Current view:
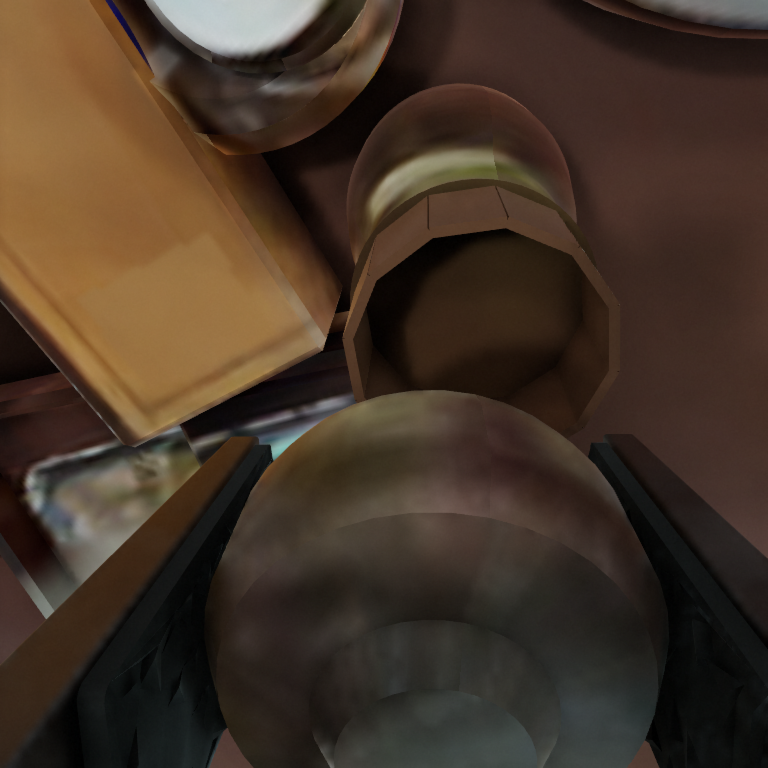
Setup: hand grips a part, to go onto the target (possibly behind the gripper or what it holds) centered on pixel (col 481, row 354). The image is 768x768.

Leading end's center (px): (429, 555)
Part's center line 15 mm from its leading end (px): (432, 656)
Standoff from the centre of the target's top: 23.2 mm
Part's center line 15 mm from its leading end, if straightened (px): (430, 668)
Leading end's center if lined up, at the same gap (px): (497, 453)
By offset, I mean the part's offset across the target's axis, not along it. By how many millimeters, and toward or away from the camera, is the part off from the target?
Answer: 13.2 mm away from the camera.
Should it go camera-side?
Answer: Yes.
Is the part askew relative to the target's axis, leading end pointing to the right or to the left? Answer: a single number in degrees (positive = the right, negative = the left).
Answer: -1
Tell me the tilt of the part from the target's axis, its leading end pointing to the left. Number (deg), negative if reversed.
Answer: 1
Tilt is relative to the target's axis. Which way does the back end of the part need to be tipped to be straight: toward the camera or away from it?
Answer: The back end needs to be tipped away from the camera.
